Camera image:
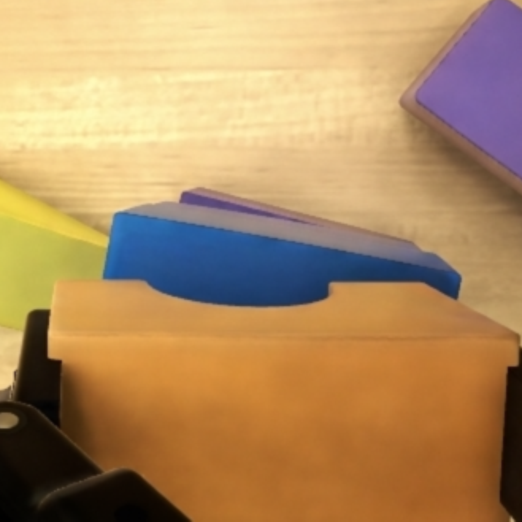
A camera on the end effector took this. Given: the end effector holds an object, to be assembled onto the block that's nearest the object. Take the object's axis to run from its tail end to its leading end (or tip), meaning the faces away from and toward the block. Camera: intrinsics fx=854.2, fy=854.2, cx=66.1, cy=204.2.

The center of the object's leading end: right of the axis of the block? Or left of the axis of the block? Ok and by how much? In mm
left, 2 mm
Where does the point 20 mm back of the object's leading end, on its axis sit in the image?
[256, 404]
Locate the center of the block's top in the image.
[248, 401]
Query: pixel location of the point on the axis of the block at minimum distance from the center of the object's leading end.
[243, 423]
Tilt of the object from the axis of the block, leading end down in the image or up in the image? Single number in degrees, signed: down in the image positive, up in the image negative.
-5
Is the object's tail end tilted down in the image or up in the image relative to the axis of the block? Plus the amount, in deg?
down, 5°
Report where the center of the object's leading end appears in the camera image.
[236, 368]
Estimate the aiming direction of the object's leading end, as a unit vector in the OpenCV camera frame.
[0.01, -0.14, 0.99]
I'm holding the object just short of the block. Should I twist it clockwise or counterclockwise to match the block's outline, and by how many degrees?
Clockwise, 8 degrees.
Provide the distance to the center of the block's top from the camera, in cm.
20.2 cm
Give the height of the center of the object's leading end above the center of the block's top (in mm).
17 mm
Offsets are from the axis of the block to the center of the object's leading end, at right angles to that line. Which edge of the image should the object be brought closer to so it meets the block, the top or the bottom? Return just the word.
bottom
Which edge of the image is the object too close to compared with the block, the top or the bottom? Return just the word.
top
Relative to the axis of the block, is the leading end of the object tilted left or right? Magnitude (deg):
left, 15°
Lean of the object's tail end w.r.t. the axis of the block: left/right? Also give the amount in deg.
right, 15°
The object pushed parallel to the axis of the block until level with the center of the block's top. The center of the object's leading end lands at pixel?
[242, 350]
